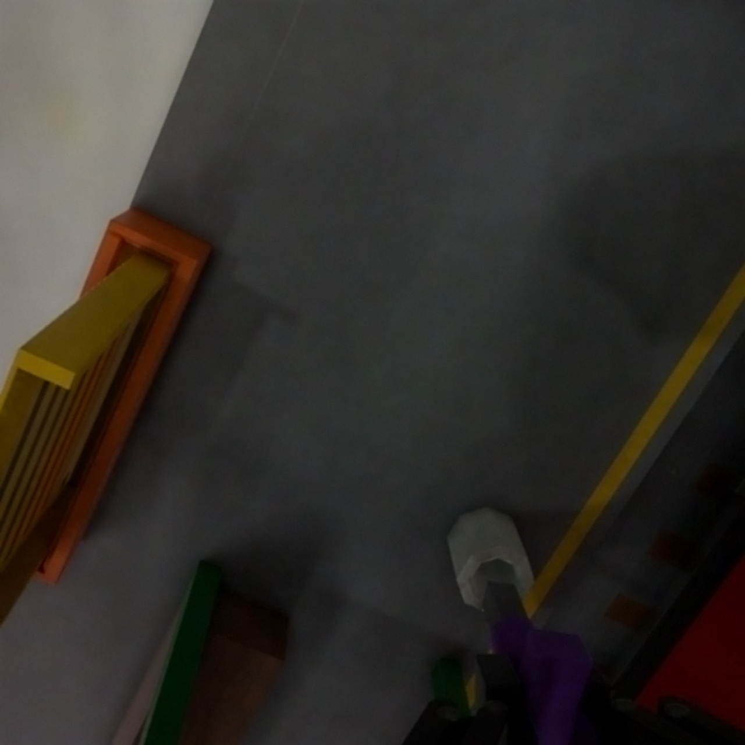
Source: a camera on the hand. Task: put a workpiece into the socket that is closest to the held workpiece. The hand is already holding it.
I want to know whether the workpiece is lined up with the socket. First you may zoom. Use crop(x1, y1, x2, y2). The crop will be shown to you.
crop(390, 490, 560, 660)
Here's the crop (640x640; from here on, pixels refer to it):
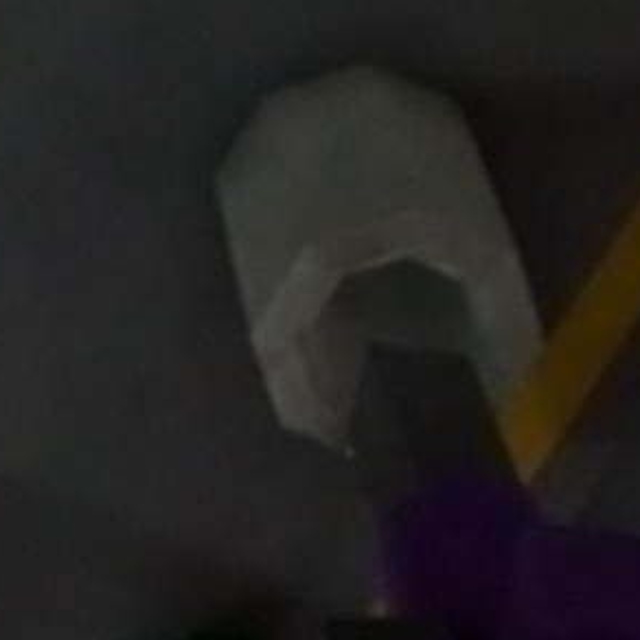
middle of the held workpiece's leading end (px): (402, 376)
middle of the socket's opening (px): (399, 342)
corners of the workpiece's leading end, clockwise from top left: (367, 329), (455, 342), (436, 422), (349, 410)
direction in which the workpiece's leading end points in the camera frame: [-0.03, -0.23, 0.97]
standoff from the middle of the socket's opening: 1.08 cm
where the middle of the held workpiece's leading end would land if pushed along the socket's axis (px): (377, 296)

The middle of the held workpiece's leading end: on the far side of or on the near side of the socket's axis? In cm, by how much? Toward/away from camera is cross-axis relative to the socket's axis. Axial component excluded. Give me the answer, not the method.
near side, 0.47 cm

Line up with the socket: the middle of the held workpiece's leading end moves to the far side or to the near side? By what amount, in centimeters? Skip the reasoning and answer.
far side, 0.47 cm

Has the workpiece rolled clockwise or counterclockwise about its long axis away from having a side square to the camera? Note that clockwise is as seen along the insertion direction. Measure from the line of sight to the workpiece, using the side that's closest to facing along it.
clockwise

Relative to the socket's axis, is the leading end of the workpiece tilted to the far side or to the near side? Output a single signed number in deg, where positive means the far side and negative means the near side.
6

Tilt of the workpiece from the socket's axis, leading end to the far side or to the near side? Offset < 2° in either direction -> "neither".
far side

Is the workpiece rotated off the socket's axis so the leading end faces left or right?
left

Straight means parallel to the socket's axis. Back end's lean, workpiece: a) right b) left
a
